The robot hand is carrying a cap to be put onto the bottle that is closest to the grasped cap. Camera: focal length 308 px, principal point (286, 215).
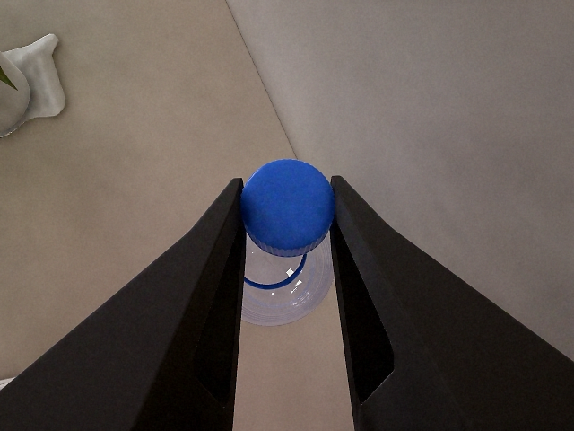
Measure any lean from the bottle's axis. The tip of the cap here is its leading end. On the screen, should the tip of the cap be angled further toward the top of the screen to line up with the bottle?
Yes

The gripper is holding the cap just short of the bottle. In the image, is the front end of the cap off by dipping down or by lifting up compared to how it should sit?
down

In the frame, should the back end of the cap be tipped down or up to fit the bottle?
down

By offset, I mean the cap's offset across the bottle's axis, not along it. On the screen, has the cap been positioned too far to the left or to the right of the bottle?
It has been positioned too far to the right.

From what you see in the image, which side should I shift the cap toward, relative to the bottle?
The left

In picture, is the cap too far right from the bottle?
Yes

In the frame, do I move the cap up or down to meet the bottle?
down

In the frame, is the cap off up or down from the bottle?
up
